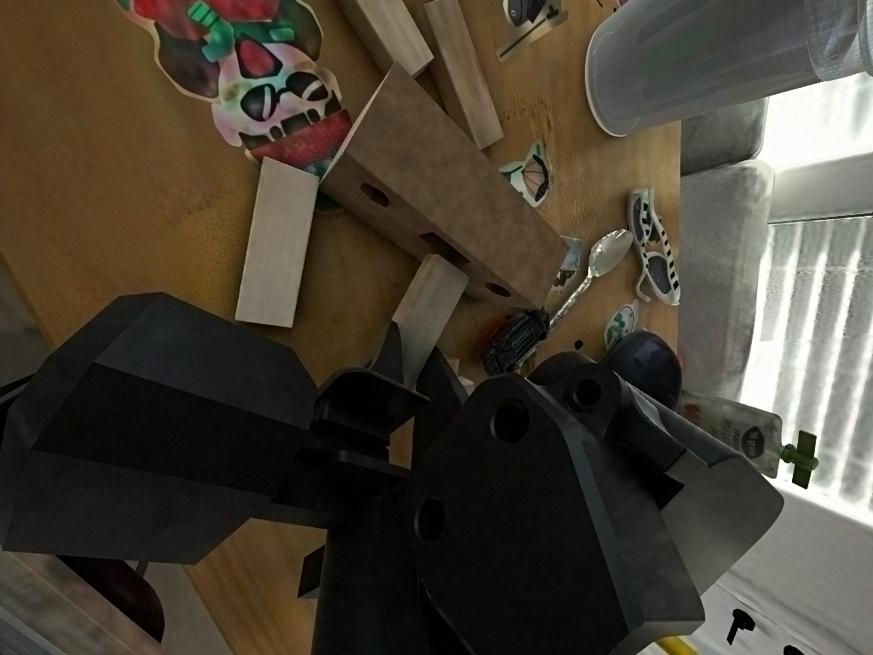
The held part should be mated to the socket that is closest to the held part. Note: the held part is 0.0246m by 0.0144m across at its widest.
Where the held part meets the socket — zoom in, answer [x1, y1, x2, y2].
[330, 190, 520, 380]
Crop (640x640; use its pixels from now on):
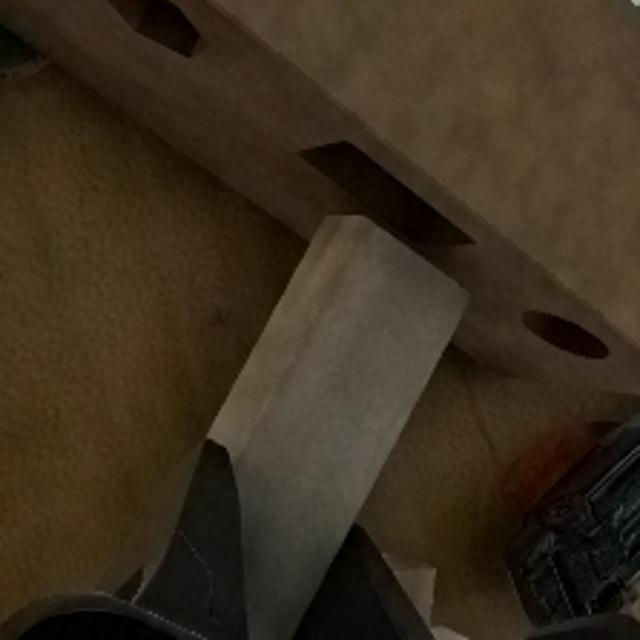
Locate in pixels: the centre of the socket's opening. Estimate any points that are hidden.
[386, 198]
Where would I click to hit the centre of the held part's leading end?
[399, 255]
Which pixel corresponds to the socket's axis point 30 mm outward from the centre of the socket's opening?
[297, 370]
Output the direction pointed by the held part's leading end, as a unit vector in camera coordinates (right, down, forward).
[0.47, -0.88, 0.05]
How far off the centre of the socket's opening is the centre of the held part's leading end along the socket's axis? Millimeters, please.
3 mm
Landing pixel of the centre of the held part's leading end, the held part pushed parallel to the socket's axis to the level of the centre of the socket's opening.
[407, 238]
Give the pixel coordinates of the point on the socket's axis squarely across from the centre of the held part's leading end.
[377, 215]
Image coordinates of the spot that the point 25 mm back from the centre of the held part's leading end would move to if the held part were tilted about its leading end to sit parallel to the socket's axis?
[331, 388]
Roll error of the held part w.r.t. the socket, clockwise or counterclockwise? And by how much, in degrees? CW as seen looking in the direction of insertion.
1° counterclockwise
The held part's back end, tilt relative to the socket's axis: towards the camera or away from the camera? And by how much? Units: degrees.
3° away
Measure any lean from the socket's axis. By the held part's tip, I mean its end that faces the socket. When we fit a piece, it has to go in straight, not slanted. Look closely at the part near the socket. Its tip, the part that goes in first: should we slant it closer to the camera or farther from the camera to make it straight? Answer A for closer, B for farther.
B
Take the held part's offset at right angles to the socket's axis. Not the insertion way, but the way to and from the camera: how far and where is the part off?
13 mm too far from the camera
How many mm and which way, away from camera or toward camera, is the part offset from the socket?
13 mm away from the camera.
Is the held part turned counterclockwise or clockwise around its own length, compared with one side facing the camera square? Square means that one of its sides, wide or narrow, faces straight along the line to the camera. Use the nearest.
clockwise
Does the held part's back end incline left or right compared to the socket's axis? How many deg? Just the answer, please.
1° left
